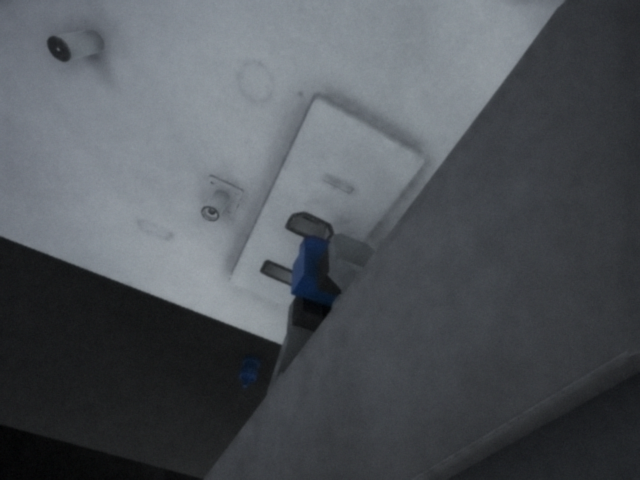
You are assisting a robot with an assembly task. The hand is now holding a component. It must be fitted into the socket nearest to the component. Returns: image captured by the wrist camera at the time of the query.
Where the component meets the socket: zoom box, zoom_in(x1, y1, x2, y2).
zoom_in(250, 180, 390, 320)
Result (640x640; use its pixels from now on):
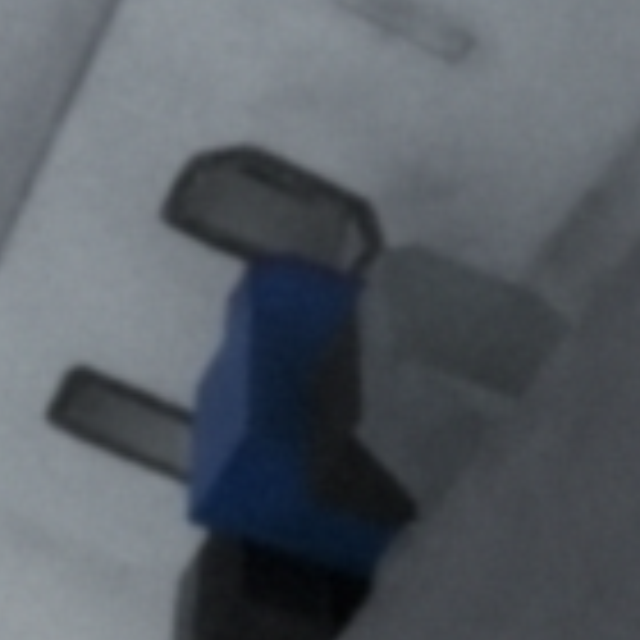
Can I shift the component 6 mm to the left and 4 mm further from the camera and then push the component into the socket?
Not yet. Tilt the component's tail end 7° to the left, pivoting on its leading end. Then make that move, and guide it straight in.
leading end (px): (328, 301)
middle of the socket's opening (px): (280, 220)
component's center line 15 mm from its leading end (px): (330, 413)
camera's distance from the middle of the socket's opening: 15.9 cm
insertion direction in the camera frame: [0.12, -0.61, 0.78]
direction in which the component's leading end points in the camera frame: [-0.01, -0.65, 0.76]
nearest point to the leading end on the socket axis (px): (257, 319)
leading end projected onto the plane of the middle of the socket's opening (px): (346, 201)
